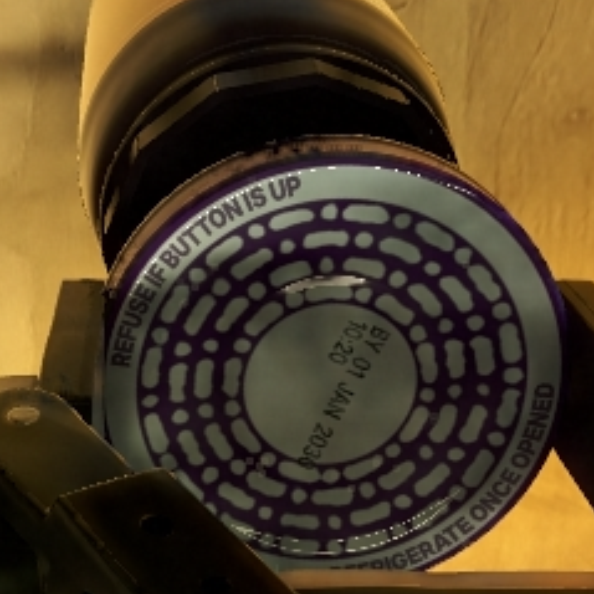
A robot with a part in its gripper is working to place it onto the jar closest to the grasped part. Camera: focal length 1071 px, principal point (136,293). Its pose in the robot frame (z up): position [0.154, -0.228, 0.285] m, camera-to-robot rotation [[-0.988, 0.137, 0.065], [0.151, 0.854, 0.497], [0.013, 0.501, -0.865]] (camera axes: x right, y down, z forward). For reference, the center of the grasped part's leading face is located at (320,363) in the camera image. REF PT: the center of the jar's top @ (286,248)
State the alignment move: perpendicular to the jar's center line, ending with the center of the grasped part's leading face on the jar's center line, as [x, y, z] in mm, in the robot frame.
[0.9, -4.8, 0.0]
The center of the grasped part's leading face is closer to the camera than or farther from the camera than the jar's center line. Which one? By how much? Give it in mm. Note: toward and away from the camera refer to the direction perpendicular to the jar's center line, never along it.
farther, 4.9 mm
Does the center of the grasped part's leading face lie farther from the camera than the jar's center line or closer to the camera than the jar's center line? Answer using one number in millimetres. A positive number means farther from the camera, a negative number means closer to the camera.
4.9
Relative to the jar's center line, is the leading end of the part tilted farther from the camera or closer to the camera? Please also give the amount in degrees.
farther, 12 deg
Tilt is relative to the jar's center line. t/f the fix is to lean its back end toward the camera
false
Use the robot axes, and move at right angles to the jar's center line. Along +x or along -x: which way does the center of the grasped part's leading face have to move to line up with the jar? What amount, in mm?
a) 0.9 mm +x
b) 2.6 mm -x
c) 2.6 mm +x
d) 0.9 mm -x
a
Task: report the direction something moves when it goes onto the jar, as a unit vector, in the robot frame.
[0.00, 0.00, -1.00]
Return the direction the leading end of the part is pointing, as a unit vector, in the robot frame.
[0.01, 0.21, -0.98]
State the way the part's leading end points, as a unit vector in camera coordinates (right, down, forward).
[0.00, -0.31, 0.95]
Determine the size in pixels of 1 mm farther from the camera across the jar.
5.3
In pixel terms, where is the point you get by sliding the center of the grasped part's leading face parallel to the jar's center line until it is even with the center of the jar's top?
(294,272)
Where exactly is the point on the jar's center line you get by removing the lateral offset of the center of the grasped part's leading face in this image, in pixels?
(312,336)
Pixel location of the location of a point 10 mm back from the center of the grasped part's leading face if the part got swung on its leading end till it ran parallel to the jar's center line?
(332,404)
